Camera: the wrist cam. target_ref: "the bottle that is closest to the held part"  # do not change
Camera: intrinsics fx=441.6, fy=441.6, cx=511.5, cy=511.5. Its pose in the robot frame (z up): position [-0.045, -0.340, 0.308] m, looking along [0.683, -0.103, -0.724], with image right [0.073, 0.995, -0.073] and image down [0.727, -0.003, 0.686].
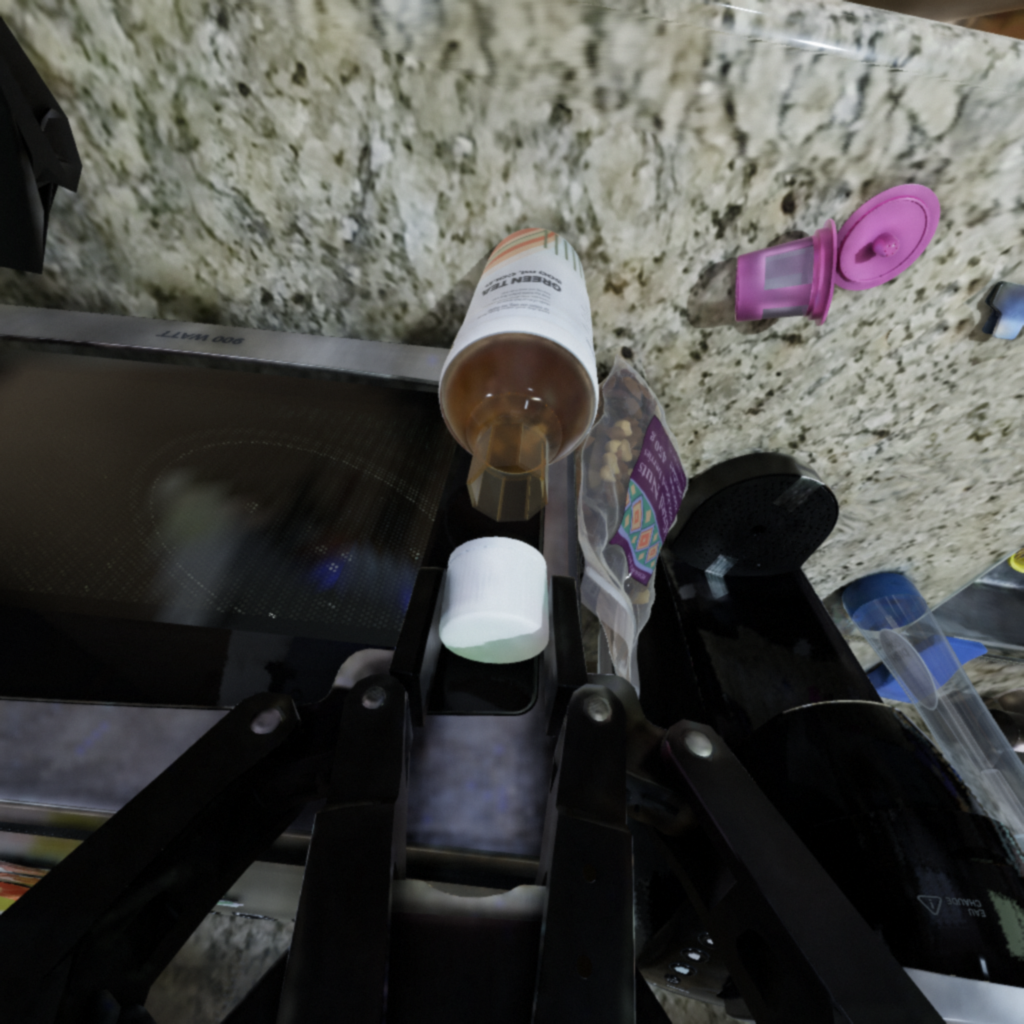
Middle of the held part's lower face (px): (497, 567)
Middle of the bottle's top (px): (507, 493)
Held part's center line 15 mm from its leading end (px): (493, 610)
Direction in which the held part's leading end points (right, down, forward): [0.05, -0.75, 0.66]
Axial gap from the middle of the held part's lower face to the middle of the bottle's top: 16 mm
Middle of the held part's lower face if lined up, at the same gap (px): (502, 531)
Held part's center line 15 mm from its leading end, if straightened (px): (492, 608)
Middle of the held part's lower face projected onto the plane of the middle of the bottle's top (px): (502, 528)
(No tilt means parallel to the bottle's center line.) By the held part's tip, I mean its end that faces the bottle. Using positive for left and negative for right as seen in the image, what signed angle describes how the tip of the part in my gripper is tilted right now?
2°
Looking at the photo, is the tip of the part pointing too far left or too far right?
It's pointing too far left.
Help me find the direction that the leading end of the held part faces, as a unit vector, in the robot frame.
[-0.09, -0.01, -1.00]
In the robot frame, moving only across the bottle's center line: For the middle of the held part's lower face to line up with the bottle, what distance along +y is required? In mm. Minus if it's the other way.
3
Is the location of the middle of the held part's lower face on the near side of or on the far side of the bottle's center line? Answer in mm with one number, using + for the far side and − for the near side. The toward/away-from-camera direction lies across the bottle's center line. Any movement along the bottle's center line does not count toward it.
16
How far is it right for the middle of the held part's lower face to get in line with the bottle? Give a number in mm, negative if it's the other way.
0
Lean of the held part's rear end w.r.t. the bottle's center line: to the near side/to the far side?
Far side
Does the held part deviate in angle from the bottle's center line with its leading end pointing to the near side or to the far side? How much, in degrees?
5° to the near side
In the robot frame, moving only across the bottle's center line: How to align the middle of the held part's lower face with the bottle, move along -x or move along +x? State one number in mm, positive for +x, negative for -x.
-16
